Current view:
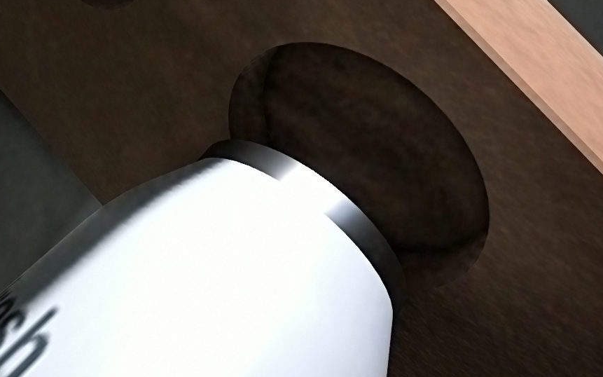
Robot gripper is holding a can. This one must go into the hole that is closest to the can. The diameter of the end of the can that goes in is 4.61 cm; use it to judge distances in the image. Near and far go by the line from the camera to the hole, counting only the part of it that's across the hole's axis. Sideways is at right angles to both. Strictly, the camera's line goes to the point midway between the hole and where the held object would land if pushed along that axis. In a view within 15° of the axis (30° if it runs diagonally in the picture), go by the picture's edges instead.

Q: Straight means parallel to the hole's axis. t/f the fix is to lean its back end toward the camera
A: true

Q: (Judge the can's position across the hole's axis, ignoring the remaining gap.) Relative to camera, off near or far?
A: Far

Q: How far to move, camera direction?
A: 11.1 mm toward the camera.
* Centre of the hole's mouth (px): (336, 178)
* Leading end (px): (293, 234)
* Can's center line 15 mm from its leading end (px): (238, 304)
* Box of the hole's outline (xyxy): [228, 42, 488, 290]
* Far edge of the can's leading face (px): (266, 262)
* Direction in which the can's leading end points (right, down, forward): [0.58, -0.61, 0.54]
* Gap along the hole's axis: 6.6 mm
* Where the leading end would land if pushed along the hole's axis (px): (314, 210)
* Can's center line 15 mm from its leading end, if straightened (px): (236, 297)
